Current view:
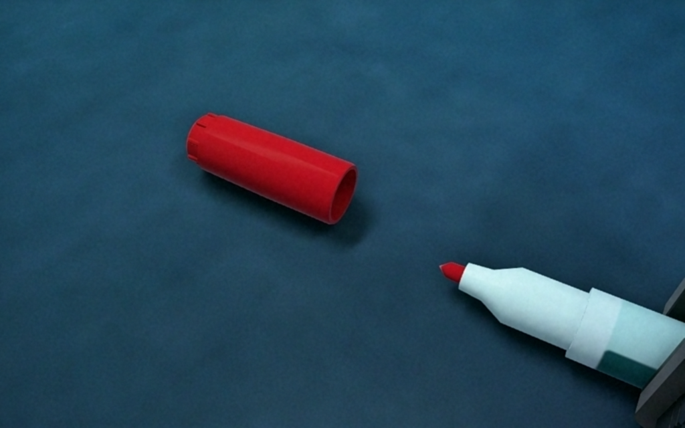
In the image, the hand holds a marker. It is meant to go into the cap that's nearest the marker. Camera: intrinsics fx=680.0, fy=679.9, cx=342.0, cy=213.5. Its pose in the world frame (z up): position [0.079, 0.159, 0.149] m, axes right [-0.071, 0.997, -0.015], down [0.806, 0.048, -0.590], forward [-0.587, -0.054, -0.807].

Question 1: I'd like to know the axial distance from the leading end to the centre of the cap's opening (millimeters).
30.2
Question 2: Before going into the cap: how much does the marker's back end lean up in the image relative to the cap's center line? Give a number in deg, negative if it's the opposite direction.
1
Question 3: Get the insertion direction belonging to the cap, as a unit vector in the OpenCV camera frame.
[-0.89, -0.36, 0.28]
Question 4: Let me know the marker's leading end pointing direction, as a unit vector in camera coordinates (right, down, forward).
[-0.88, -0.35, 0.31]
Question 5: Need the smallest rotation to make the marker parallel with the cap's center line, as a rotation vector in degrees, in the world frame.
[-2, 1, 0]
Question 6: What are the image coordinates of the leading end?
(439, 265)
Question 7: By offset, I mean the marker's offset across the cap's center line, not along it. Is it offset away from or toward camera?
Toward
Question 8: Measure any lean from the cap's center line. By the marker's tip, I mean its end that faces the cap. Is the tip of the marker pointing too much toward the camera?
No
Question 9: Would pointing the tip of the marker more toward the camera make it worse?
No
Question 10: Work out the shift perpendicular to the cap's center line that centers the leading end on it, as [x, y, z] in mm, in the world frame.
[-6.9, 3.0, 2.1]
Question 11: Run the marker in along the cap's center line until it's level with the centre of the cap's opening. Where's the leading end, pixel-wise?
(330, 220)
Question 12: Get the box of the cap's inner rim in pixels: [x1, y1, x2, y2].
[330, 169, 356, 220]
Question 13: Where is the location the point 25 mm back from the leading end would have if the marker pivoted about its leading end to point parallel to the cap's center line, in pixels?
(537, 307)
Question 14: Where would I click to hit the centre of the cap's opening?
(343, 195)
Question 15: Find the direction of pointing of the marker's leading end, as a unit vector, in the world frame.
[-0.40, -0.91, -0.03]
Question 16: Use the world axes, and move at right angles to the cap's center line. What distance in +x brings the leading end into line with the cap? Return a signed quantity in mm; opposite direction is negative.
-6.9
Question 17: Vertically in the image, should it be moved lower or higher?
Higher
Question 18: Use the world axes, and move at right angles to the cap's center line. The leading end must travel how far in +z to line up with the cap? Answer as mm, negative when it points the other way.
2.1
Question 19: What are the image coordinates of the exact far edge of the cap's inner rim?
(350, 198)
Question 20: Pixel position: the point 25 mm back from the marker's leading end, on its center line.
(538, 305)
